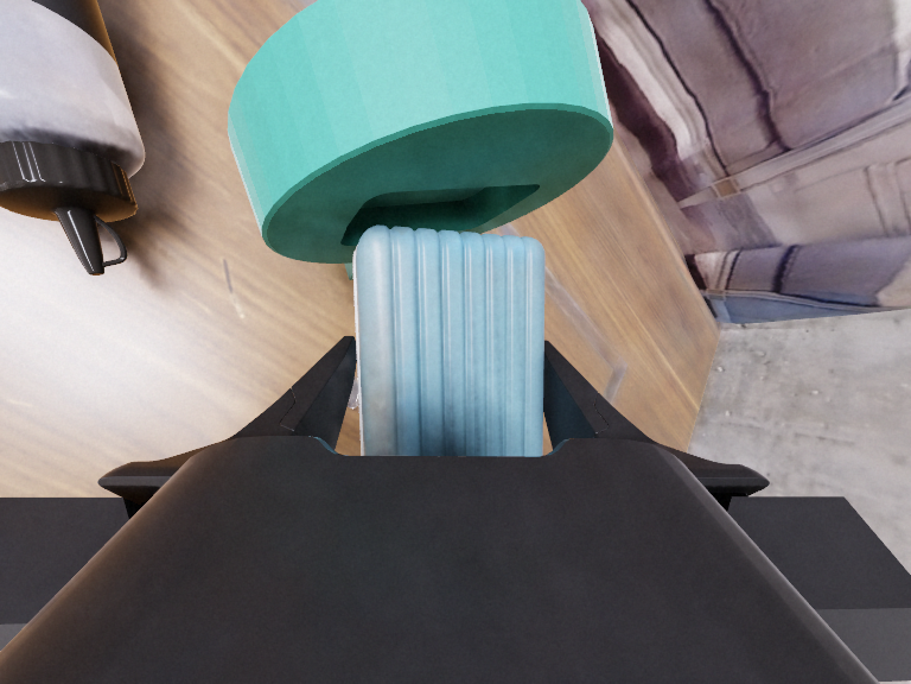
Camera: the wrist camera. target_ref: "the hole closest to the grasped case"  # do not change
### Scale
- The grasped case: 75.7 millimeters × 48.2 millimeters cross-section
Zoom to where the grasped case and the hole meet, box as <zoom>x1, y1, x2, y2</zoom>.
<zoom>260, 80, 680, 500</zoom>
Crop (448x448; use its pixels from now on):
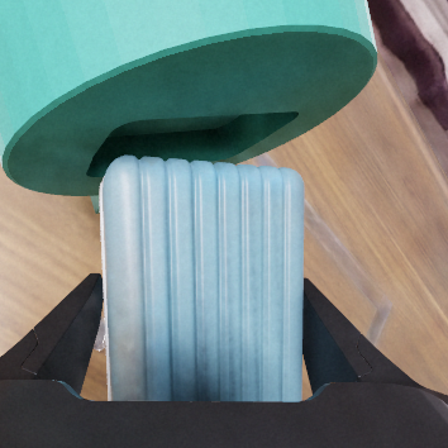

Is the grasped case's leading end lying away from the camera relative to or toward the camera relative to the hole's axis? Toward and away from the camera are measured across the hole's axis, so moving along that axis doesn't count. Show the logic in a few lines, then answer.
Leading end at (197, 170), hole at (192, 146)
Gap along the axis ≈ 10.5 mm
Pushed straight in, it lands at (190, 144)
Its miss has a component of 2.4 px toward the camera
Scale that way ≈ 0.72 px/mm
Offset = 2.4 / 0.72 = 3.3 mm
Answer: Toward

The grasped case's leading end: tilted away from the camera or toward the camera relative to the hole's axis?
Away

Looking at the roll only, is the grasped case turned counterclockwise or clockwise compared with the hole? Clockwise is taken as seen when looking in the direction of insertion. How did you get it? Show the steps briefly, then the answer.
Across its leading end, its midline runs from (115, 164) to (268, 175)
Matched to the hole, that would run from (118, 159) to (259, 178)
So it's rolled about 12° counterclockwise
Answer: Counterclockwise

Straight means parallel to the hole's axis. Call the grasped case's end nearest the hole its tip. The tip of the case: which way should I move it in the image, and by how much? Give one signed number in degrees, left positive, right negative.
15°

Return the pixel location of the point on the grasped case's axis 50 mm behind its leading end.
(199, 294)

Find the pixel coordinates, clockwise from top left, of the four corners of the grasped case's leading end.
(118, 149), (293, 164), (248, 183), (112, 175)

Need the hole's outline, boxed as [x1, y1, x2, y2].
[80, 110, 309, 179]

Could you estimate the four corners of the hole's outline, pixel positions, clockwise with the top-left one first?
(113, 121), (309, 110), (232, 158), (80, 179)

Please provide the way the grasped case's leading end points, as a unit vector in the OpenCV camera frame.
[-0.01, -1.00, -0.09]

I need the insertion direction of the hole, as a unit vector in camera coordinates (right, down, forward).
[-0.27, -0.96, -0.12]
